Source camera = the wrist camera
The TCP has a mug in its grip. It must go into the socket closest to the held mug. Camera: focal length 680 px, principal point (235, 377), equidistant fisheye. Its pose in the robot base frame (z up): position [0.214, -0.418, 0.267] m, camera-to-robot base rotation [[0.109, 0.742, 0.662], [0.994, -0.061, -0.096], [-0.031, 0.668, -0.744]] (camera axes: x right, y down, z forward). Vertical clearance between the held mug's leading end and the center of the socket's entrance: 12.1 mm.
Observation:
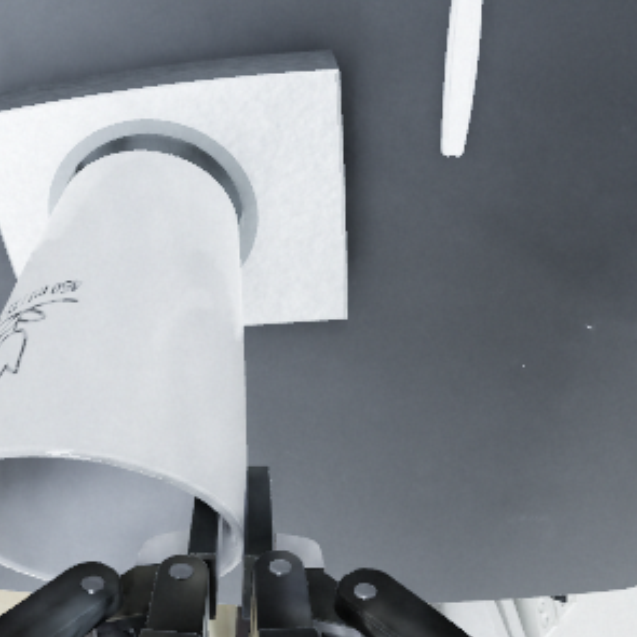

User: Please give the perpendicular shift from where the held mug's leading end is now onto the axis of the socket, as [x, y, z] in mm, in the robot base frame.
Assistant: [3.9, -1.0, 0.0]
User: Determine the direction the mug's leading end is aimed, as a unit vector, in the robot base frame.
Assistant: [-0.16, 0.03, -0.99]
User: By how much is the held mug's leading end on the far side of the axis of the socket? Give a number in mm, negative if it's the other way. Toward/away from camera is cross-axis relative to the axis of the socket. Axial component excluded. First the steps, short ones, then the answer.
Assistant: Leading end at (147, 224), socket at (151, 218)
Gap along the axis ≈ 12.1 mm
Pushed straight in, it lands at (152, 209)
Its miss has a component of 8.6 px towards the camera
Scale that way ≈ 2.19 px/mm
Offset = 8.6 / 2.19 = 3.9 mm
Final answer: -3.9
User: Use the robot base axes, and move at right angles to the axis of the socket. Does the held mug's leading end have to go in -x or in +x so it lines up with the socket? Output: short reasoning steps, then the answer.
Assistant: Move right ≈ 0.7 mm, along [0.40, 0.91, 0.00]
Move away from the camera ≈ 3.9 mm, along [0.91, -0.40, 0.00]
x: 0.7 × 0.4 + 3.9 × 0.91 = 3.8 mm
Final answer: +x
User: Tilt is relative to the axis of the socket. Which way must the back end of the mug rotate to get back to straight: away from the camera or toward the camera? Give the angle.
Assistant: Toward the camera, 9°
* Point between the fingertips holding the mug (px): (234, 496)
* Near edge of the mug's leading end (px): (169, 152)
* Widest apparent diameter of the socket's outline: 182 px
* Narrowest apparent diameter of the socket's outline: 157 px
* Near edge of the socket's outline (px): (175, 137)
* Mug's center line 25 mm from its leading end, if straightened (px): (138, 259)
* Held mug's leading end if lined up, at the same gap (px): (147, 233)
